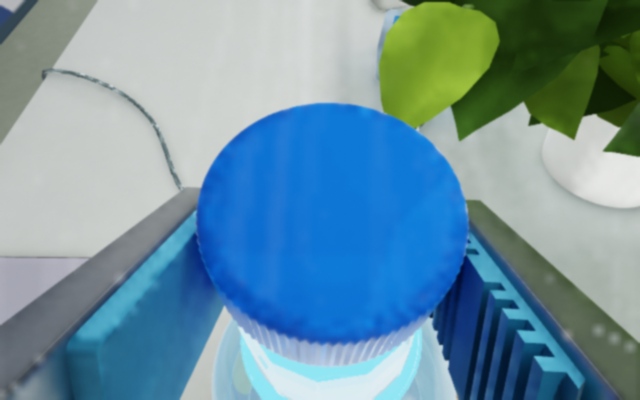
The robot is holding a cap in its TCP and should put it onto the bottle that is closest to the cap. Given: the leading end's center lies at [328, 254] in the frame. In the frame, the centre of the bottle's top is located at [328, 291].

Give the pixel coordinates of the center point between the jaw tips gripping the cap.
[329, 248]
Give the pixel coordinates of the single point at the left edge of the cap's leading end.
[220, 257]
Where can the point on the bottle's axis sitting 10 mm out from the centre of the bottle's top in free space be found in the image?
[326, 266]
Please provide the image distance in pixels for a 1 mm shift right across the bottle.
5.2
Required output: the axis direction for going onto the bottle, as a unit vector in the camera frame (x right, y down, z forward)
[0.04, 0.61, 0.79]
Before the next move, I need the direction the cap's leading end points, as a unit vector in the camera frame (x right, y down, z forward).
[-0.02, 0.51, 0.86]
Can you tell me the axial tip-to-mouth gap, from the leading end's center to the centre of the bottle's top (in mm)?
6 mm
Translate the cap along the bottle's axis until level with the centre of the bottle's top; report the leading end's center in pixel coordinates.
[328, 268]
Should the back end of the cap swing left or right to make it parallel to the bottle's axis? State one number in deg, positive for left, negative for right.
3
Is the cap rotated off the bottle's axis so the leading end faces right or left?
Left
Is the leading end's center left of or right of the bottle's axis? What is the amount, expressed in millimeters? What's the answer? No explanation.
0 mm
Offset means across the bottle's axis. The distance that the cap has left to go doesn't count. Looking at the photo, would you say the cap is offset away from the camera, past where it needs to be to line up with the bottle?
Yes
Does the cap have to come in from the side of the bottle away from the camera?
Yes
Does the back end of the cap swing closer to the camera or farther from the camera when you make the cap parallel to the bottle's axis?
Farther
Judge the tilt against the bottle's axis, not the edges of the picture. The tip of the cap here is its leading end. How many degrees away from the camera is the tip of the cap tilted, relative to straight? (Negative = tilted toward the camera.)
7°
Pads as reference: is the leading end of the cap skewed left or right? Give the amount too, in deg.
Left, 1°
